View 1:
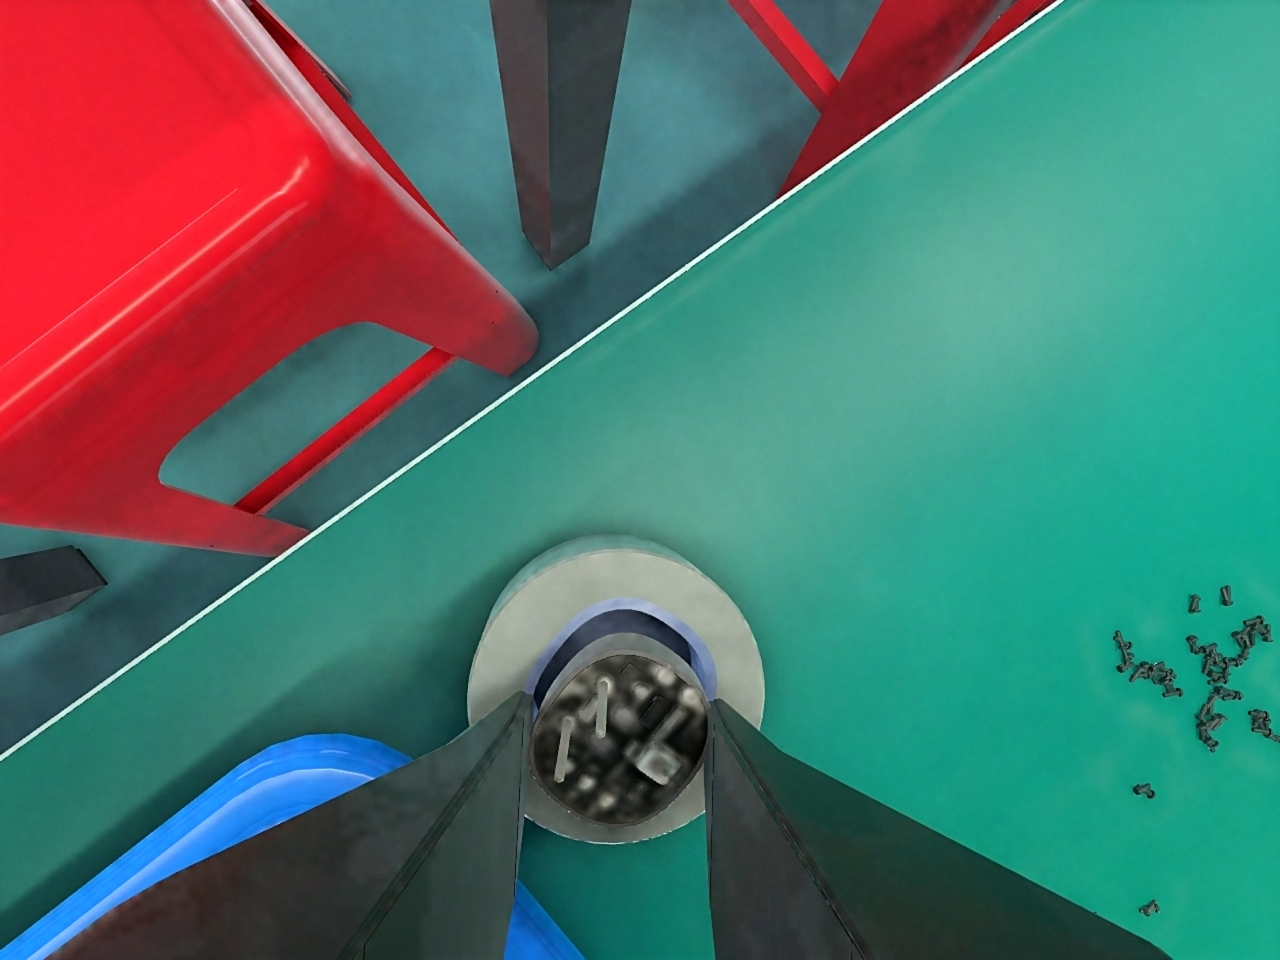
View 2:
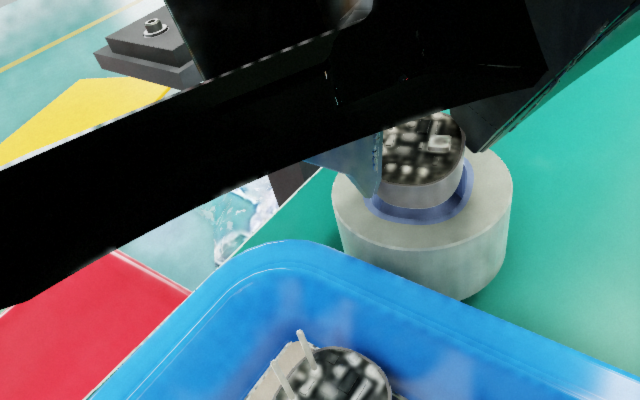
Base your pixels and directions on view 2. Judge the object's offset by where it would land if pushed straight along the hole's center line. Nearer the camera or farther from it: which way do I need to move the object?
Farther from it.
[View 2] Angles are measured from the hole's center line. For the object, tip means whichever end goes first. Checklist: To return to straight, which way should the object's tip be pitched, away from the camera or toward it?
The tip should be pitched 8° toward the camera.
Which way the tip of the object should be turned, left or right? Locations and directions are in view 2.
It should be turned to the left.
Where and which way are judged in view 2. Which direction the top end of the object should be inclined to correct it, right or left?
It should be inclined to the right.
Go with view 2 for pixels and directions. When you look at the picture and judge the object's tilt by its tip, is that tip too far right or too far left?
The tip is too far right.
